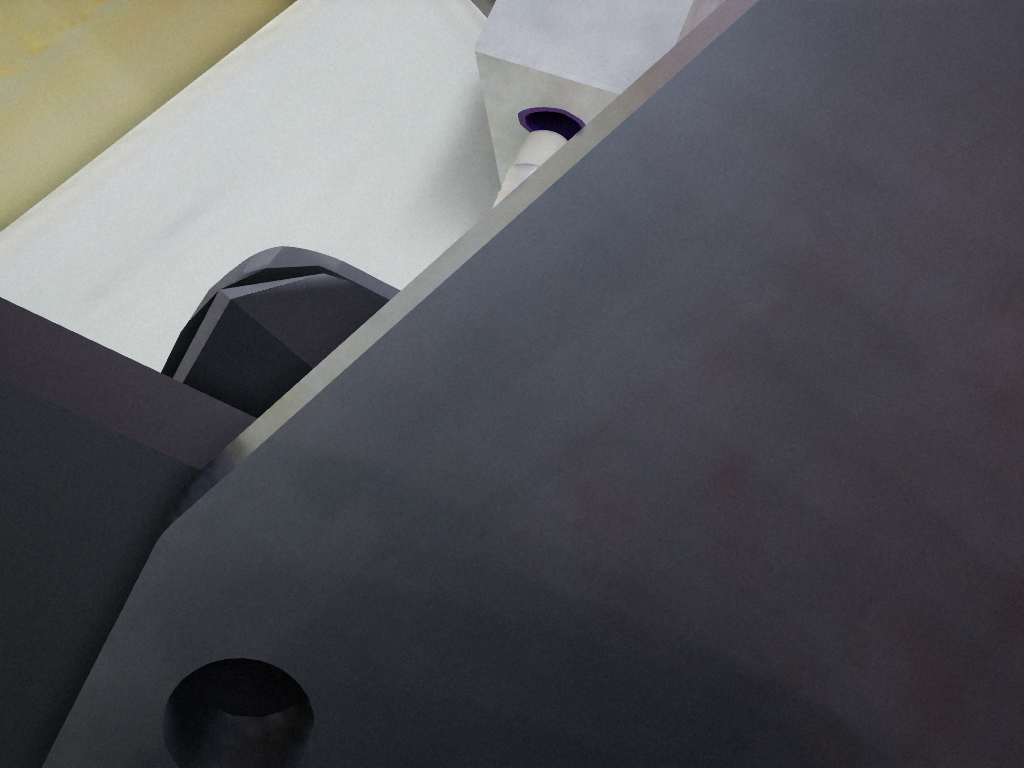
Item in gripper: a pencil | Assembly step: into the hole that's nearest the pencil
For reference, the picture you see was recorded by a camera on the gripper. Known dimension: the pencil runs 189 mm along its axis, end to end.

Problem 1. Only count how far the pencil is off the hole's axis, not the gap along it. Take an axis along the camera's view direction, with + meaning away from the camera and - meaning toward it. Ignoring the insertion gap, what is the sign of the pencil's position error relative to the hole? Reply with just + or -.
+
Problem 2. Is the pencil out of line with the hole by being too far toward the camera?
No
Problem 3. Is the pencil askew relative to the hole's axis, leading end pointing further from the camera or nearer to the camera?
Further
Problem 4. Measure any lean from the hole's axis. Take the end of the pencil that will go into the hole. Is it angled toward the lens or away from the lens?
Away from the lens
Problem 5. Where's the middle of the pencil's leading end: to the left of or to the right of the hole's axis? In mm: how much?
0 mm
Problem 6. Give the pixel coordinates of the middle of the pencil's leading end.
(551, 141)
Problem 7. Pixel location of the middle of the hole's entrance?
(557, 129)
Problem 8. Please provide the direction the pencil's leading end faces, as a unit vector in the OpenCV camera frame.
[0.37, -0.88, 0.29]
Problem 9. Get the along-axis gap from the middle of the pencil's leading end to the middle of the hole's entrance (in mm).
1
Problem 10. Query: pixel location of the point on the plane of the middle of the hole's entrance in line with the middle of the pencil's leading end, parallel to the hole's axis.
(553, 138)
